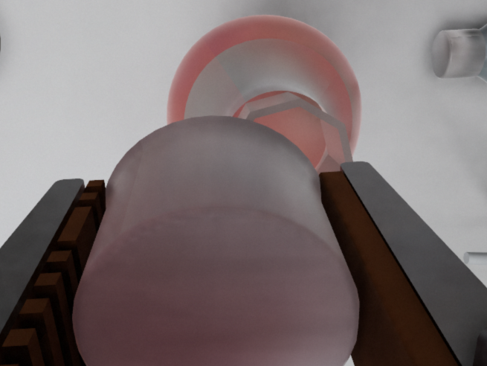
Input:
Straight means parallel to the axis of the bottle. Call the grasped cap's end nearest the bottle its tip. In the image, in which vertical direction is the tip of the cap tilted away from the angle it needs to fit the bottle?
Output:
Up
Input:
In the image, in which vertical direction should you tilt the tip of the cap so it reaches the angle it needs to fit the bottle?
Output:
Down
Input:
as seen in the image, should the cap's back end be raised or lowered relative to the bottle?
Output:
it should be raised.
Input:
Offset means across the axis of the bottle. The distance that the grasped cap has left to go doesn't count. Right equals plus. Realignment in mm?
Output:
13.5 mm
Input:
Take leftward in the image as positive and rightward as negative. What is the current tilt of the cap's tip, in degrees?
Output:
2°
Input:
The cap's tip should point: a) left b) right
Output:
b
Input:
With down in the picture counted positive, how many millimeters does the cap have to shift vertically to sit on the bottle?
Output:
-3.4 mm
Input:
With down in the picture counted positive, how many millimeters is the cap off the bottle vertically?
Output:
3.4 mm
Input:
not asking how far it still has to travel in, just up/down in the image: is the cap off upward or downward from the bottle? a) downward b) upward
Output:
a
